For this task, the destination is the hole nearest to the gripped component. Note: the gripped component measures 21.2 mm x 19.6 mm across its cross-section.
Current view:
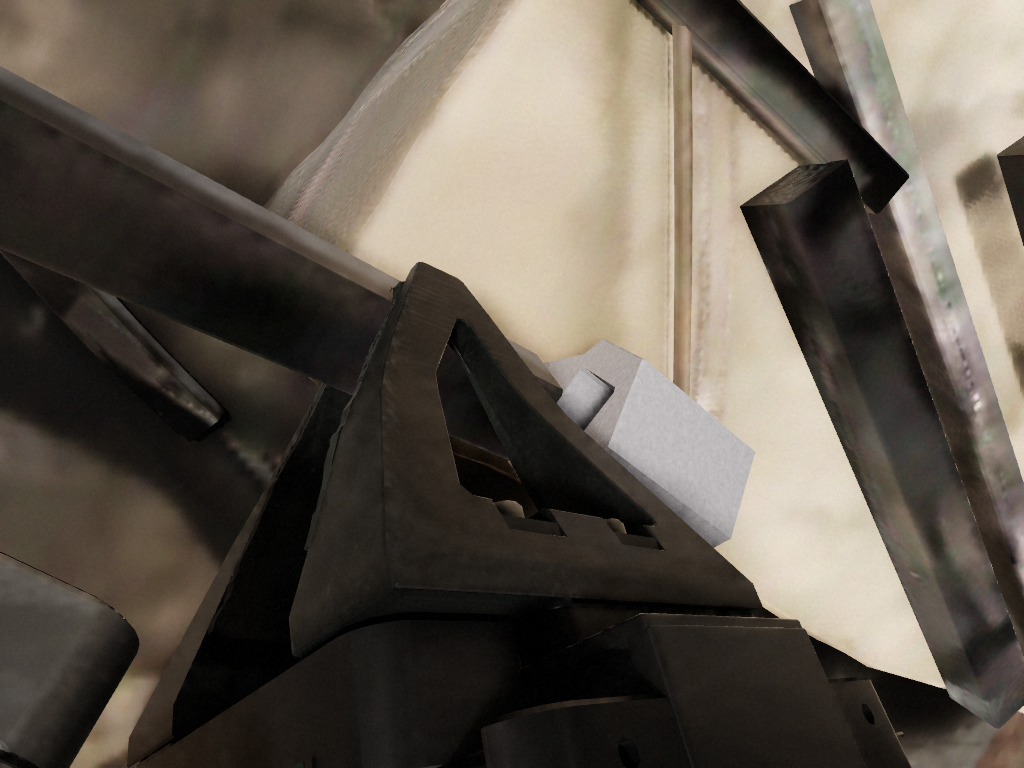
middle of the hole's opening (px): [570, 414]
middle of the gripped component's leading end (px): [523, 406]
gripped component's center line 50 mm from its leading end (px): [335, 316]
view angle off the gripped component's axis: 57°
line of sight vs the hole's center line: 63°
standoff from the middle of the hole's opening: 12 mm
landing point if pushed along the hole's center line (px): [558, 431]
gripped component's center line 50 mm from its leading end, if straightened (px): [349, 278]

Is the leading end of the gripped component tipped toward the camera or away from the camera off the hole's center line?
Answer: away

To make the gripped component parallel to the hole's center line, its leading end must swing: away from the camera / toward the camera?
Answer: toward

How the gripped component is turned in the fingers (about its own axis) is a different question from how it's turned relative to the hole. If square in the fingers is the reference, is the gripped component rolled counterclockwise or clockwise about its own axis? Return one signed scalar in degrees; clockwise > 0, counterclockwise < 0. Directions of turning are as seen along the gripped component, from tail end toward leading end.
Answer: -23

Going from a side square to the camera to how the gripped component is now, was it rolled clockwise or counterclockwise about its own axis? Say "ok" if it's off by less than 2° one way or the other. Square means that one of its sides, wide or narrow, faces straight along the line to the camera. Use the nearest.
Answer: clockwise

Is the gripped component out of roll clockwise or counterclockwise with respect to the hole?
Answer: clockwise

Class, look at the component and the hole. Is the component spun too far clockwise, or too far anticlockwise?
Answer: clockwise
